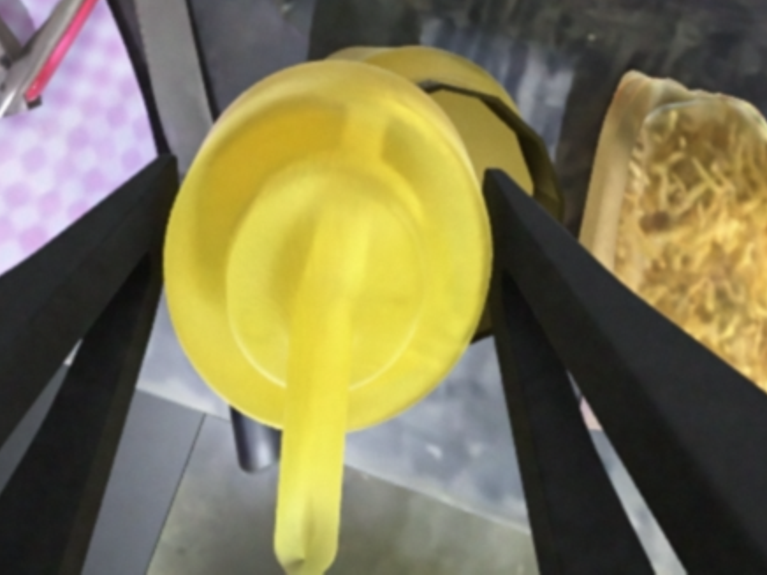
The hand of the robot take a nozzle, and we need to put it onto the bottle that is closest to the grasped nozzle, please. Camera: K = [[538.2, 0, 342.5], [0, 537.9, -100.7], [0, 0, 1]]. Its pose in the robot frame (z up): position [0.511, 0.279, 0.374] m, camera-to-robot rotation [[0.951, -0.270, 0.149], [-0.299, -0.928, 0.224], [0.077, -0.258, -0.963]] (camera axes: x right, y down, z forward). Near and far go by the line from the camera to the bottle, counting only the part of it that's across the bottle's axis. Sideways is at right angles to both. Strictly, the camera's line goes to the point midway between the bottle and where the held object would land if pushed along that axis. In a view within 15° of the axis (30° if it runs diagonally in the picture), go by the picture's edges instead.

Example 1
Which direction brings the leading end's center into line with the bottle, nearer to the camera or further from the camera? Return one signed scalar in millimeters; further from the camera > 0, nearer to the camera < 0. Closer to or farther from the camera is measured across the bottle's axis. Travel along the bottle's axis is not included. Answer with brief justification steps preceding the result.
Leading end at x=330, y=206, bottle at x=452, y=208
Gap along the axis ≈ 12.9 mm
Pushed straight on, it lands at x=327, y=189
Its miss has a component of 89.4 px nearer to the camera
Scale that way ≈ 5.08 px/mm
Offset = 89.4 / 5.08 = 17.6 mm
Final answer: 17.6

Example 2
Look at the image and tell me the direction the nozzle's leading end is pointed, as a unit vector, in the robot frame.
[0.17, 0.22, -0.96]

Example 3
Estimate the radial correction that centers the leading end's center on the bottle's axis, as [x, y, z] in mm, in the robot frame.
[24.1, -12.0, 0.0]

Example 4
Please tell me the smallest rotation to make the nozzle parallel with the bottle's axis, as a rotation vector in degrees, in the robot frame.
[-13, 10, 0]

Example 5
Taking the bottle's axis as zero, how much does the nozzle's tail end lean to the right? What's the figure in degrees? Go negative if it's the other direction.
-12

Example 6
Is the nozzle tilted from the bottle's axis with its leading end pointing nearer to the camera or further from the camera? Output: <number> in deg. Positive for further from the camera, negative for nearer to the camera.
-10

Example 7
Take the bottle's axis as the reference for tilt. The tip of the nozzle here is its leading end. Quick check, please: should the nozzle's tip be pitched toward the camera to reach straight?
No

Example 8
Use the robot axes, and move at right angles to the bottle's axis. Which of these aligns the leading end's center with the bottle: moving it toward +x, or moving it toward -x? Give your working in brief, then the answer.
Move to the right ≈ 20.4 mm, along [0.97, 0.25, 0.00]
Move further from the camera ≈ 17.6 mm, along [0.25, -0.97, 0.00]
x: 20.4 × 0.97 + 17.6 × 0.25 = 24.2 mm
Final answer: +x

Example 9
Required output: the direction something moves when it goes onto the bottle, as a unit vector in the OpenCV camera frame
[-0.08, 0.26, 0.96]

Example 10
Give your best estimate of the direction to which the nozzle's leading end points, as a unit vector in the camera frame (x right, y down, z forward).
[0.02, 0.00, 1.00]
